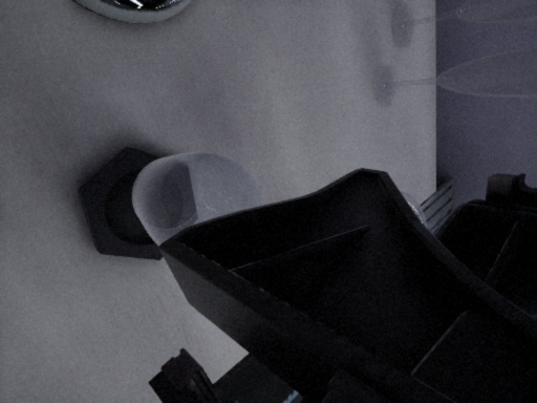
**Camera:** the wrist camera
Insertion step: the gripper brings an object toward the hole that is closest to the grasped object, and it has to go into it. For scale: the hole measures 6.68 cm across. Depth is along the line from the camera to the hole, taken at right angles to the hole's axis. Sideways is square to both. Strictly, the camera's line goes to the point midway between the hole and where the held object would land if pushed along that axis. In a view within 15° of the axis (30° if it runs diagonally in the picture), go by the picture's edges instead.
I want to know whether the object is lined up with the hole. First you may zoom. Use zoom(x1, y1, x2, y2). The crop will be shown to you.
zoom(40, 80, 240, 280)
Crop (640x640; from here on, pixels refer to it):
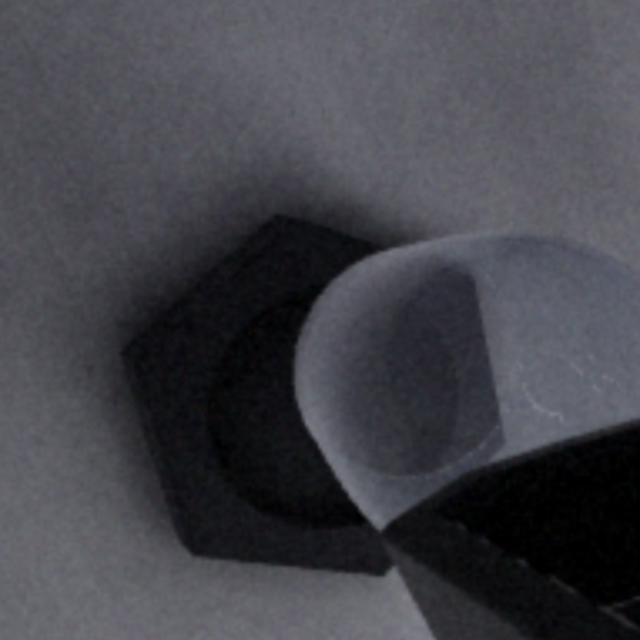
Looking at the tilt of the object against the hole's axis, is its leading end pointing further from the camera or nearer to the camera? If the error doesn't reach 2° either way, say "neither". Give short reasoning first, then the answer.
Leading end at [416, 366]
50 mm back along its center line: [509, 404]
If it were straight, that would be at [510, 403]
The difference has a component of 0.3 px nearer to the camera
At about 3.87 px/mm, that's 0.3 / 3.87 = 0.1 mm
Its back end leans asin(0.1 / 50) = 0° that way
=> neither
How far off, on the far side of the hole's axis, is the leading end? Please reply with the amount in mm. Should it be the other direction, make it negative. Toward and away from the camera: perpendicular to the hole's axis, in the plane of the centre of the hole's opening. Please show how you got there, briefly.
Leading end at [416, 366], hole at [343, 408]
Gap along the axis ≈ 16.4 mm
Pushed straight in, it lands at [390, 355]
Its miss has a component of 18.6 px further from the camera
Scale that way ≈ 3.56 px/mm
Offset = 18.6 / 3.56 = 5.2 mm
=> 5.2
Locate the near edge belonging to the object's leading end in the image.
[307, 312]
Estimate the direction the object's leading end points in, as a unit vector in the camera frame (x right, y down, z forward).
[-0.64, -0.19, 0.74]
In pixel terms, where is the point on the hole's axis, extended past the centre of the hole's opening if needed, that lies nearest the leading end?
[366, 420]
